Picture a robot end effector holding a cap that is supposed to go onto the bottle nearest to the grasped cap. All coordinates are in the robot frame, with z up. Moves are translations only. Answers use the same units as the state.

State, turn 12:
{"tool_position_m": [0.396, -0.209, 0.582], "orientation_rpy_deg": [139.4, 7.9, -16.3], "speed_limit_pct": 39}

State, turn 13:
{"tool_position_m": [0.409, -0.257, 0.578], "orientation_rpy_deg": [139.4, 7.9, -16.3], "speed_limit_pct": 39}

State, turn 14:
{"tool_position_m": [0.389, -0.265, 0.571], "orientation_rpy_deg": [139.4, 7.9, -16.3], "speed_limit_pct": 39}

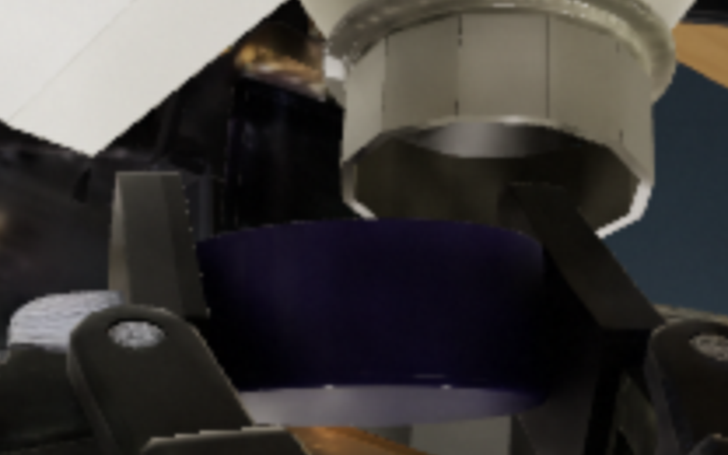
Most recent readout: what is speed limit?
39%

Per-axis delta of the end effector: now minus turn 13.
[-0.020, -0.008, -0.007]
